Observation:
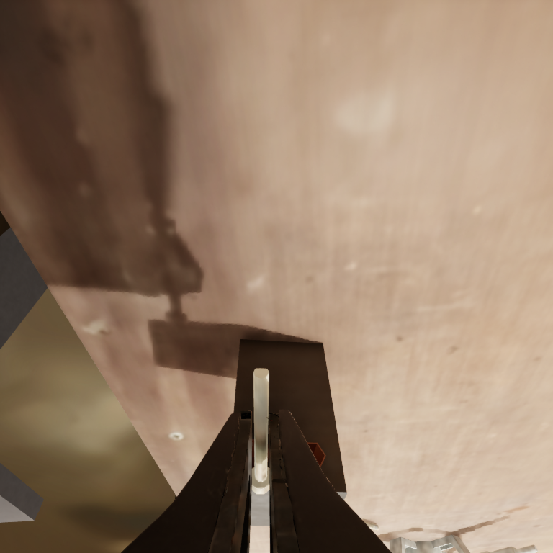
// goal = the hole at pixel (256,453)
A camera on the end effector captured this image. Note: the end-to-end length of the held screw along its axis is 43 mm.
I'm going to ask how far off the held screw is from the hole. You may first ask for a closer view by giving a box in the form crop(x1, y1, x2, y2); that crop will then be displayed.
crop(170, 383, 340, 553)
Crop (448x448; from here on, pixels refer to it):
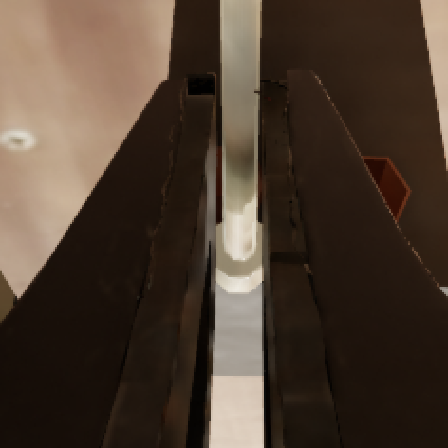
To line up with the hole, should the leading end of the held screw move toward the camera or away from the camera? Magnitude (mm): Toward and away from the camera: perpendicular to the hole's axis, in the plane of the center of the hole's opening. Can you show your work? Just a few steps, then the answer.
Leading end at (239, 262), hole at (227, 185)
Gap along the axis ≈ 0.9 mm
Pushed straight in, it lands at (238, 266)
Its miss has a component of 77.7 px toward the camera
Scale that way ≈ 9.35 px/mm
Offset = 77.7 / 9.35 = 8.3 mm
Answer: 8.3 mm away
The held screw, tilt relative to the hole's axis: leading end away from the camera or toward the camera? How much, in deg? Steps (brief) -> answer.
Leading end at (239, 262)
30 mm back along its center line: (241, 75)
If it were straight, that would be at (264, 112)
The difference has a component of 34.2 px away from the camera
At about 10.41 px/mm, that's 34.2 / 10.41 = 3.3 mm
Its tail end leans asin(3.3 / 30) = 6° that way, so its leading end points toward the camera
Answer: 6 deg toward
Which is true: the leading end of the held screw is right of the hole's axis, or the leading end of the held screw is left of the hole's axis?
right
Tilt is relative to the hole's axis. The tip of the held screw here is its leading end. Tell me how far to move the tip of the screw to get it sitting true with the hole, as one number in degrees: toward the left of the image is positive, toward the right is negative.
5°
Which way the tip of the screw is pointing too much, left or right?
It points too much to the right.
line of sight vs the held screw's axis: 29 deg
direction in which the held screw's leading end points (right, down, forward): [-0.03, 0.86, 0.51]
